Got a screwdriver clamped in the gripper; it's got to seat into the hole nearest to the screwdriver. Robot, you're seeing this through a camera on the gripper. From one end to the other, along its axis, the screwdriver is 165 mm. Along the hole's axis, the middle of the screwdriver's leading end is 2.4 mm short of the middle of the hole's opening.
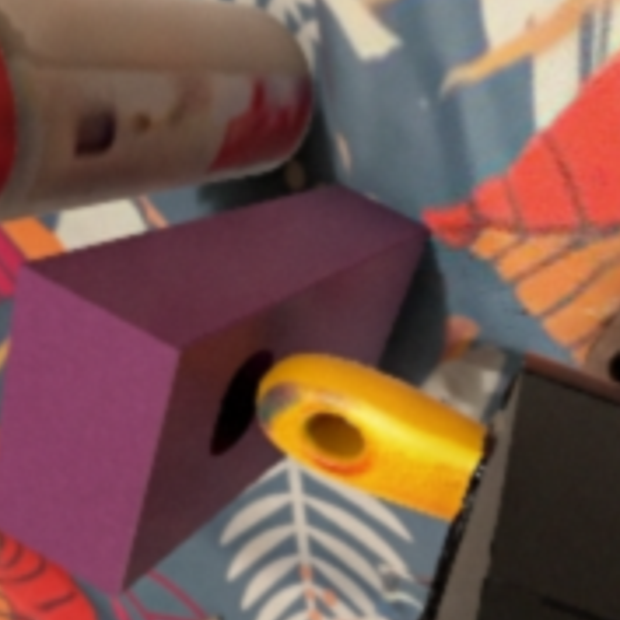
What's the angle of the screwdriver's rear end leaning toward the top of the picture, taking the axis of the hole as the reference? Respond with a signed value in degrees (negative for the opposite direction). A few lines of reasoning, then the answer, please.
Leading end at [260, 384]
30 mm back along its center line: [423, 455]
If it were straight, that would be at [417, 468]
The difference has a component of 15.2 px toward the top of the picture
At about 6.12 px/mm, that's 15.2 / 6.12 = 2.5 mm
Its rear end leans asin(2.5 / 30) = 5° that way, so its leading end points toward the bottom of the picture
Answer: 5
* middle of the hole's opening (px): [241, 403]
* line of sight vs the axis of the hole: 71°
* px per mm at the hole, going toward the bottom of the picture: 5.8
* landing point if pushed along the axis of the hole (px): [248, 377]
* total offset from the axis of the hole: 5.4 mm
